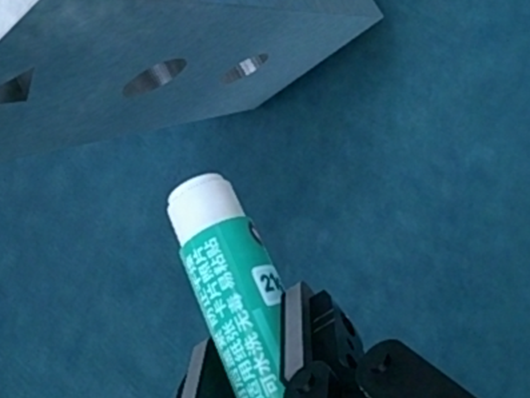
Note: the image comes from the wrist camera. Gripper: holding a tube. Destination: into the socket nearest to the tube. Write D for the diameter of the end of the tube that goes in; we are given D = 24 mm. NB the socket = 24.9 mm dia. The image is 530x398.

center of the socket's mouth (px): [154, 78]
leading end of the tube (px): [195, 189]
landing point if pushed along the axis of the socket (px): [139, 82]
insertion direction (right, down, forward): [-0.49, -0.84, 0.25]
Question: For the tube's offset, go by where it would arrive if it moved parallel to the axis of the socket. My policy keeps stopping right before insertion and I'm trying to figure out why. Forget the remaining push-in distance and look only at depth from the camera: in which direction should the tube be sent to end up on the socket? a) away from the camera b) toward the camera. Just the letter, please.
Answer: a
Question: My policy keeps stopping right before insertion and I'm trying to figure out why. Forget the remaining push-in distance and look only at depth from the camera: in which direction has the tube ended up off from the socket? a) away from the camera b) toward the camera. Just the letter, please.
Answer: b
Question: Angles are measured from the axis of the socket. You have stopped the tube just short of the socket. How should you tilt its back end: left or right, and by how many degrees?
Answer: Right, 4°
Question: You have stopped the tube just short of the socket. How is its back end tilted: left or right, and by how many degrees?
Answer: Left, 4°
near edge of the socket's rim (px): [149, 68]
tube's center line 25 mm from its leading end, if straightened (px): [233, 261]
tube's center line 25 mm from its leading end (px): [226, 261]
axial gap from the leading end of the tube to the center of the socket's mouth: 40.7 mm
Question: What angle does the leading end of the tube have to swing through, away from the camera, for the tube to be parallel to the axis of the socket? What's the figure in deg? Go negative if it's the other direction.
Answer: -16
